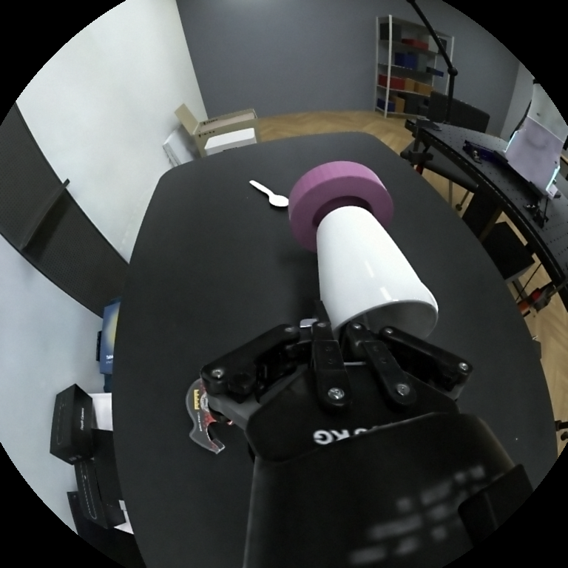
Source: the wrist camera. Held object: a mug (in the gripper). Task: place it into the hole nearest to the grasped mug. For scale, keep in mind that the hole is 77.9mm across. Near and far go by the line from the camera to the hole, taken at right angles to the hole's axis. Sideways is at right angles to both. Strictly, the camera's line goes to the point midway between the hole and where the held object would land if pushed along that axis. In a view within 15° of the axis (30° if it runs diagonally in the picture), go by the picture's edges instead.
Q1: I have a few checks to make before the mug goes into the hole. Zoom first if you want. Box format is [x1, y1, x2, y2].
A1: [190, 140, 450, 400]
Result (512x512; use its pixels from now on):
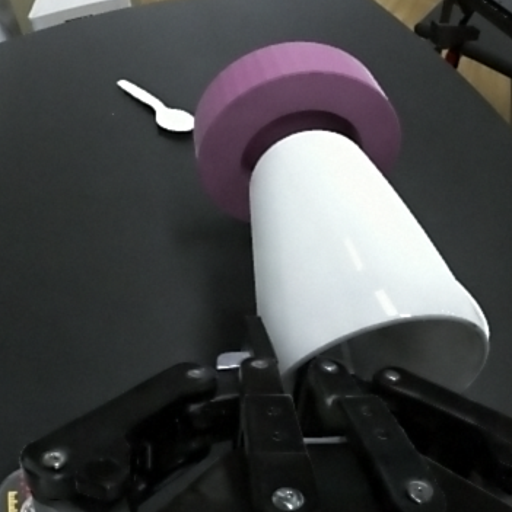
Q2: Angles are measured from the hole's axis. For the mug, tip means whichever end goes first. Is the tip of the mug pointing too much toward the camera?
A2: No
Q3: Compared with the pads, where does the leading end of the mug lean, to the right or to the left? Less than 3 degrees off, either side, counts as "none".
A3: none
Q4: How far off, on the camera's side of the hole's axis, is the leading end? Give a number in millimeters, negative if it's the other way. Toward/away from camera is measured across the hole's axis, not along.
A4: +10.3
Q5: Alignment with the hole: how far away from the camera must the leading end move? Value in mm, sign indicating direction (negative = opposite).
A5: +10.3
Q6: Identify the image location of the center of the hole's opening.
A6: [303, 161]
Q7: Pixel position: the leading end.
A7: [310, 184]
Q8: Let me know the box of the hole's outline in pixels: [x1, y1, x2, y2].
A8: [240, 110, 362, 203]
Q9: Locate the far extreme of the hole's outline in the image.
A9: [316, 199]
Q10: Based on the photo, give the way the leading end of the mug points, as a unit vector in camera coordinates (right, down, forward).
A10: [-0.01, -0.72, 0.69]
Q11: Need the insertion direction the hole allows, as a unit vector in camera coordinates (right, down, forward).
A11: [-0.06, -0.85, 0.53]
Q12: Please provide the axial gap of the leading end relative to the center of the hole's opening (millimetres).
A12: 29.4 mm
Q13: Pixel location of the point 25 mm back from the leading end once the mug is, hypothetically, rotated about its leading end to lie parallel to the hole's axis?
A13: [321, 219]
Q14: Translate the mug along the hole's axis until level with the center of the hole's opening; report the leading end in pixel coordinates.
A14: [298, 149]
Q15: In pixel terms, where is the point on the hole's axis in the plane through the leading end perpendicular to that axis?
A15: [315, 196]
